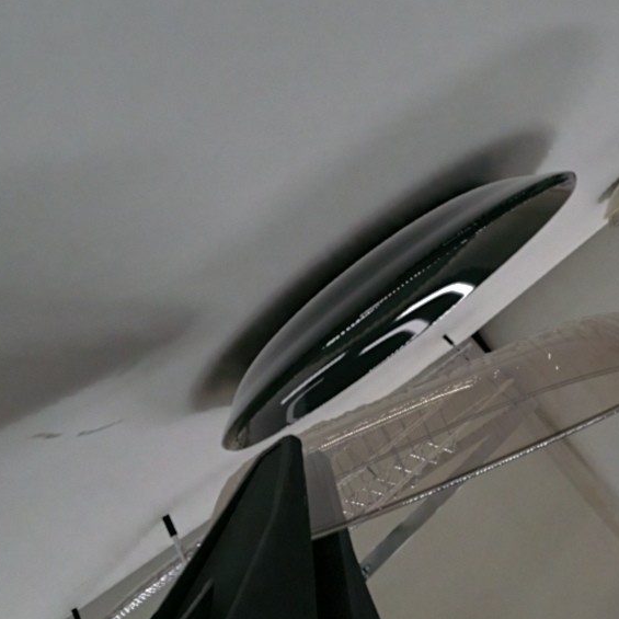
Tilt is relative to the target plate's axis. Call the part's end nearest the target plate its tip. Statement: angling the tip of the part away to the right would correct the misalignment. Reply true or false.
false
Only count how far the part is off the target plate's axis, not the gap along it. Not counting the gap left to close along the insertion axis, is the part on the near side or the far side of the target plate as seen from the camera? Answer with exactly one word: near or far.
near
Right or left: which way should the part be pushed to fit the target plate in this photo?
It should be pushed to the right.
